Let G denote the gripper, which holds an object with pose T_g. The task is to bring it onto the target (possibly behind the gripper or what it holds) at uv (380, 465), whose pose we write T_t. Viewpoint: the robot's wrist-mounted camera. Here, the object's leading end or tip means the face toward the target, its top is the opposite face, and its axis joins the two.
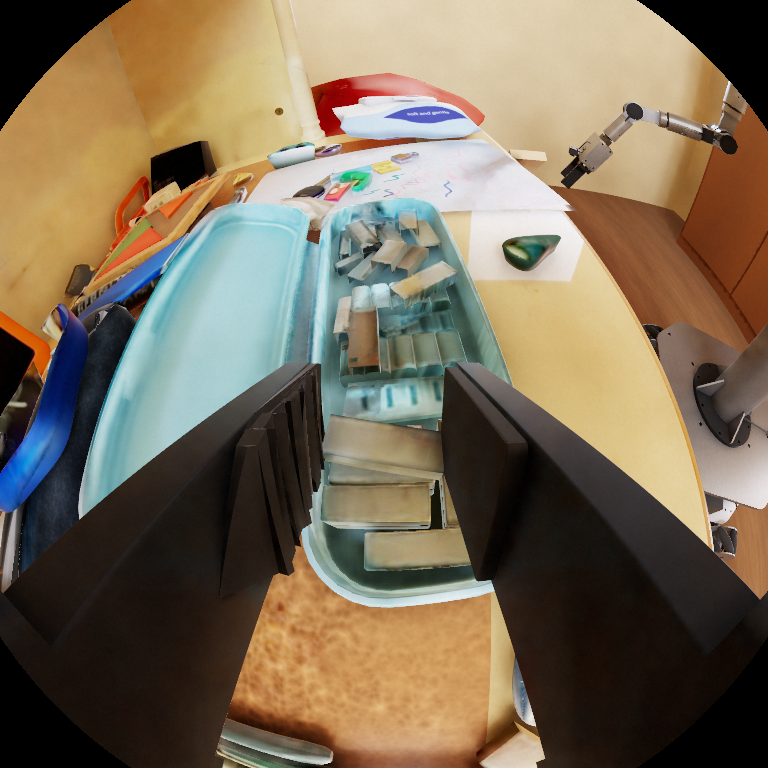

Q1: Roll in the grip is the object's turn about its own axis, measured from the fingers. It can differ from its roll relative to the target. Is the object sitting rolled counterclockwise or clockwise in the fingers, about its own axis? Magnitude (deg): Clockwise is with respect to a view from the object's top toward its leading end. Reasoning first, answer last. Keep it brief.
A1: Across its leading end, its midline runs from [328, 441] to [441, 460]
Square in the fingers, that would run from [327, 450] to [441, 451]
So it's rolled about 10° clockwise
Answer: clockwise, 10°
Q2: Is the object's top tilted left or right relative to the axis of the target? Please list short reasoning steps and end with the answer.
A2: Leading end at [384, 451]
10 mm back along its center line: [384, 437]
If it were straight, that would be at [379, 438]
The difference has a component of 4.7 px right
At about 3.89 px/mm, that's 4.7 / 3.89 = 1.2 mm
Its top leans asin(1.2 / 10) = 7° that way, so its leading end points left
Answer: right
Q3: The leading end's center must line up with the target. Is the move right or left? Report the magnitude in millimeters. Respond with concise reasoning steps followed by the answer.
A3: Leading end at [384, 451], target at [380, 465]
Gap along the axis ≈ 8.0 mm
Pushed straight on, it lands at [387, 460]
Its miss has a component of 8.5 px right
Scale that way ≈ 3.25 px/mm
Offset = 8.5 / 3.25 = 2.6 mm
Answer: left, 2.6 mm
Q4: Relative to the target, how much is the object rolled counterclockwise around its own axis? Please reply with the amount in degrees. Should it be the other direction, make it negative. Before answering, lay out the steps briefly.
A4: Across its leading end, its midline runs from [328, 441] to [441, 460]
Matched to the target, that would run from [327, 450] to [441, 451]
So it's rolled about 9° clockwise
Answer: -9
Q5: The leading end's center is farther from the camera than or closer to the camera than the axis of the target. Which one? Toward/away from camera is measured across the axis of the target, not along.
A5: farther
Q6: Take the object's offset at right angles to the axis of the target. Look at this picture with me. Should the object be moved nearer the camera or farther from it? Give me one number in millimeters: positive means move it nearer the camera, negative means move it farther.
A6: +0.9 mm
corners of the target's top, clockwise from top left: [329, 449], [434, 446], [435, 482], [326, 484]
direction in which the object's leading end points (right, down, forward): [0.00, 0.56, 0.83]
